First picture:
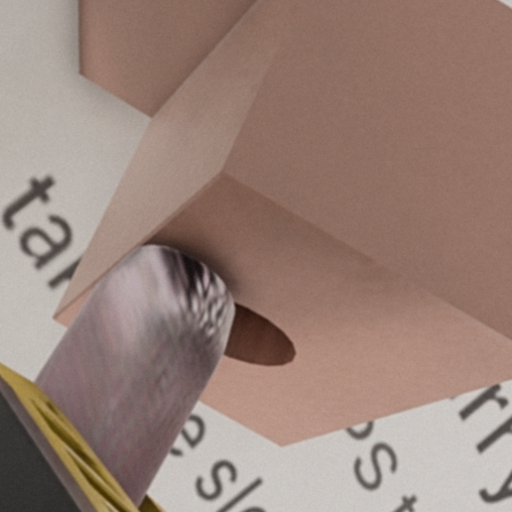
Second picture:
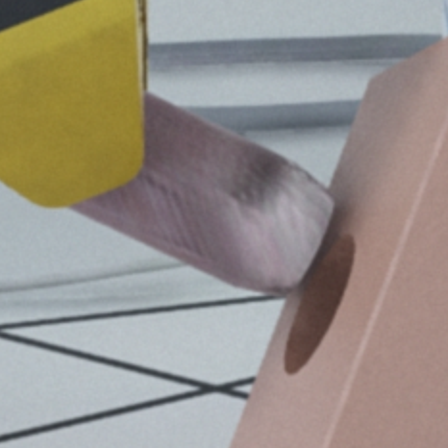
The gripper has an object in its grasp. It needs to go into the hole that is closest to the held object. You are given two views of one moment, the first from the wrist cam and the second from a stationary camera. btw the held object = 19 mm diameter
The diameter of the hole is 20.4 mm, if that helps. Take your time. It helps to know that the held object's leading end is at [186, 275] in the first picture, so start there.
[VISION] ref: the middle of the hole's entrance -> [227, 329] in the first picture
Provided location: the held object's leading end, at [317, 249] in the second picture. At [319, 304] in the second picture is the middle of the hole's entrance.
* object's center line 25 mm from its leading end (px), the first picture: [95, 426]
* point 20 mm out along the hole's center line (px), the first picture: [174, 454]
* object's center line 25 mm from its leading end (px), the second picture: [153, 171]
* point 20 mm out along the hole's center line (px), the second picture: [185, 244]
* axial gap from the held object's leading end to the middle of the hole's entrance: 0.1 mm
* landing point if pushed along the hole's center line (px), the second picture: [318, 249]
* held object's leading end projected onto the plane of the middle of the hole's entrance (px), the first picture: [186, 274]
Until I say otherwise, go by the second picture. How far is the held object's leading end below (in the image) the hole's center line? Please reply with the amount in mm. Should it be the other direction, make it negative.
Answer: -6.7
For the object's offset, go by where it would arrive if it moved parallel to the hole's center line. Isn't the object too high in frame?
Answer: Yes
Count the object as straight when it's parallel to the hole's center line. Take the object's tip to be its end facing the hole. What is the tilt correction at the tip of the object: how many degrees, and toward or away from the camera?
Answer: 7° away from the camera
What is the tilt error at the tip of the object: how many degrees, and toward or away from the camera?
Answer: 7° toward the camera
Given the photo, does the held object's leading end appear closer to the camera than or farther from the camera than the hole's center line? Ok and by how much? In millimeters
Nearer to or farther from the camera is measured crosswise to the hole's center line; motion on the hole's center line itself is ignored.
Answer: farther, 13.0 mm
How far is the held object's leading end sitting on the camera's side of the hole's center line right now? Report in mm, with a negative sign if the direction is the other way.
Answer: -13.0
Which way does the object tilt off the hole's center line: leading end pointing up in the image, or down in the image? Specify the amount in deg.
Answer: down, 1°
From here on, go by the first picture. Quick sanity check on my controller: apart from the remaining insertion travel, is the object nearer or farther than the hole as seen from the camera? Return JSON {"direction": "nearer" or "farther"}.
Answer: {"direction": "nearer"}
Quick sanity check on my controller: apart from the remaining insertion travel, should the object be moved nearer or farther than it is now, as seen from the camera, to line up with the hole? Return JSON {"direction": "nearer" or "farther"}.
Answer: {"direction": "farther"}
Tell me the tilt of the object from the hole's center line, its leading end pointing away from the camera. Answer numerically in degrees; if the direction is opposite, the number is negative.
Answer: 5
